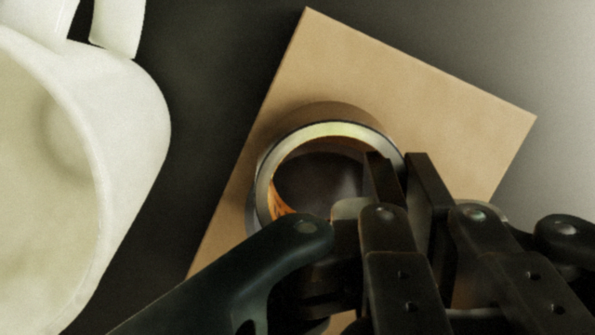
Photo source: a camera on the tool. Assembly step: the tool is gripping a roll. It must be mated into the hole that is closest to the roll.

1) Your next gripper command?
Swing the roll's rear end 5° to the near side, pivoting on its leading end. Shift the roll 0.0029 m left and 0.0196 m to the far side. Then push it straight in.
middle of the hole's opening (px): [322, 218]
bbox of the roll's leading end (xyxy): [257, 100, 395, 230]
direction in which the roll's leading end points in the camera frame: [0.00, -0.33, 0.94]
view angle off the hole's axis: 19°
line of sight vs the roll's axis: 19°
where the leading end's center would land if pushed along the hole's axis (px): [326, 164]
